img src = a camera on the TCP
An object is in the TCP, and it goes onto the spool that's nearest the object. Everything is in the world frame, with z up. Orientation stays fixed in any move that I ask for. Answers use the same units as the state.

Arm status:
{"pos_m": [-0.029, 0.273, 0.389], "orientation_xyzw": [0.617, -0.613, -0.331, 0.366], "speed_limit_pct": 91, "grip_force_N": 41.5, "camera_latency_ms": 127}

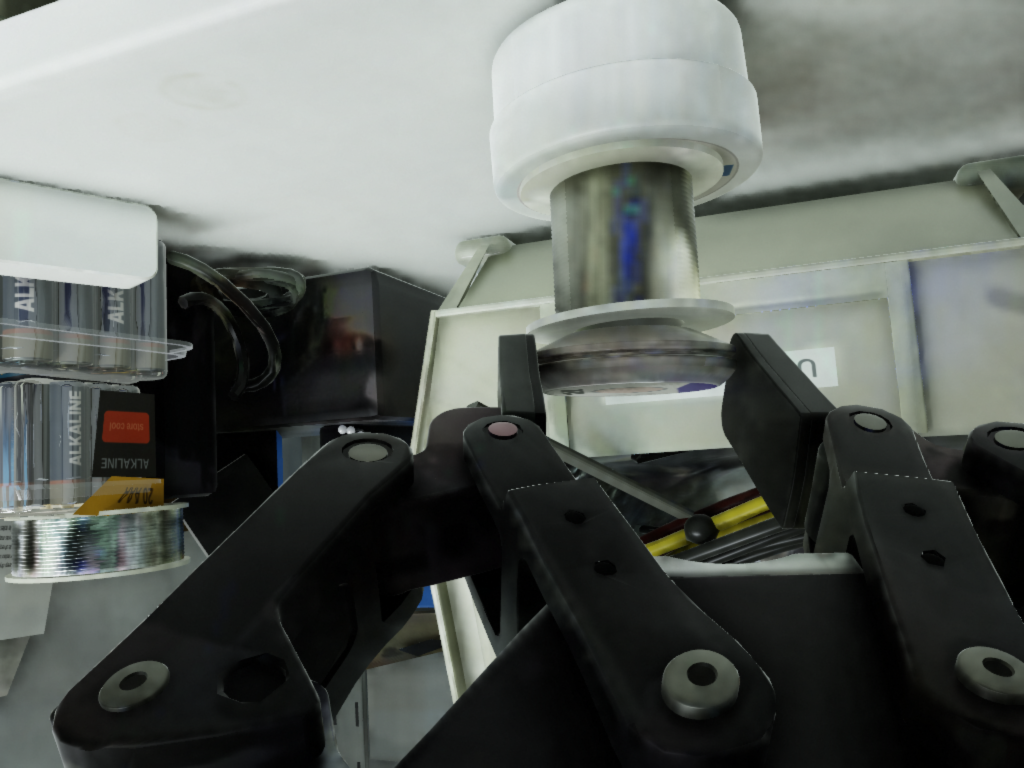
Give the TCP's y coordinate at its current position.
0.273 m
